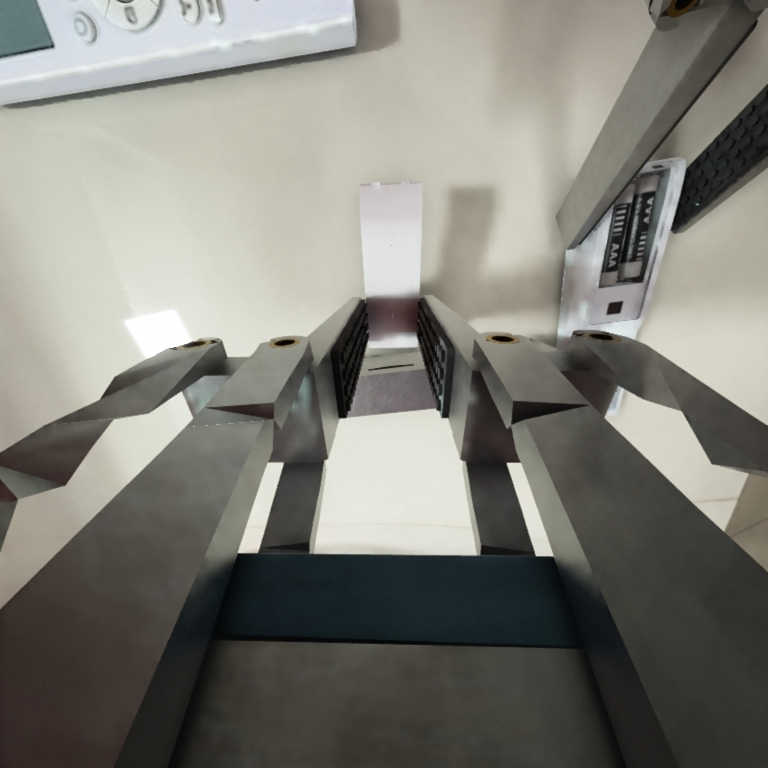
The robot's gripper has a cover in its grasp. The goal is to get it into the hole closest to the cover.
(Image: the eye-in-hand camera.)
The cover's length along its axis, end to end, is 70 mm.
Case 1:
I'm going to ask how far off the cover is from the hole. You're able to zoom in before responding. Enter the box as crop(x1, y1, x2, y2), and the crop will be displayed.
crop(270, 80, 570, 380)
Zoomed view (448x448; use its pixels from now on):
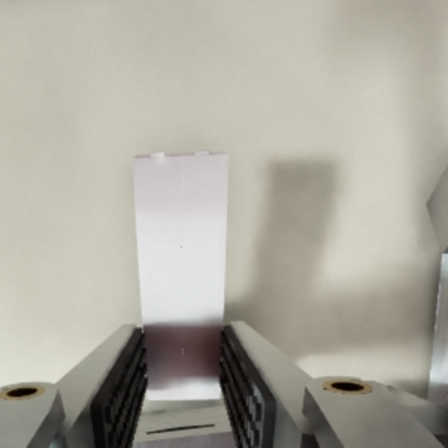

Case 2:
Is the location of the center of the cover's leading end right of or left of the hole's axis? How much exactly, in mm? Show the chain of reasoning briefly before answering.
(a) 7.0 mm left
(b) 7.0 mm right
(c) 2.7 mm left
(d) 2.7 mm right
Leading end at (183, 398), hole at (179, 428)
Gap along the axis ≈ 12.7 mm
Pushed straight in, it lands at (188, 432)
Its miss has a component of 7.4 px right
Scale that way ≈ 2.7 px/mm
Offset = 7.4 / 2.7 = 2.7 mm
So: d

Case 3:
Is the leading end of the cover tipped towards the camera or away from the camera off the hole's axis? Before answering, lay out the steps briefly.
If it were straight, the cover would be seen about 77° from end-on
It's seen about 69° from end-on
Its tail end leans 77 - 69 = 8° towards the camera, so its leading end points away from the camera
So: Away

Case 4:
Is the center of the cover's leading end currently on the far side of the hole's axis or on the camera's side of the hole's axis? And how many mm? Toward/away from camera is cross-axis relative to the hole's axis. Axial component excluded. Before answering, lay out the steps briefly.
Leading end at (183, 398), hole at (179, 428)
Gap along the axis ≈ 12.7 mm
Pushed straight in, it lands at (188, 432)
Its miss has a component of 5.3 px towards the camera
Scale that way ≈ 0.83 px/mm
Offset = 5.3 / 0.83 = 6.4 mm
So: 6.4 mm to the camera's side

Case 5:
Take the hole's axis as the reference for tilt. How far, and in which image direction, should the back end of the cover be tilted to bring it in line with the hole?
6° to the left

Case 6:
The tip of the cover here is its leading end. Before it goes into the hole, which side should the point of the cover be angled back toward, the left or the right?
It should be angled back toward the right.
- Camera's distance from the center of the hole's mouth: 15.0 cm
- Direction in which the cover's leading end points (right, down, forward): [0.03, 0.88, 0.48]
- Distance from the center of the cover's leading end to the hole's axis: 7.0 mm
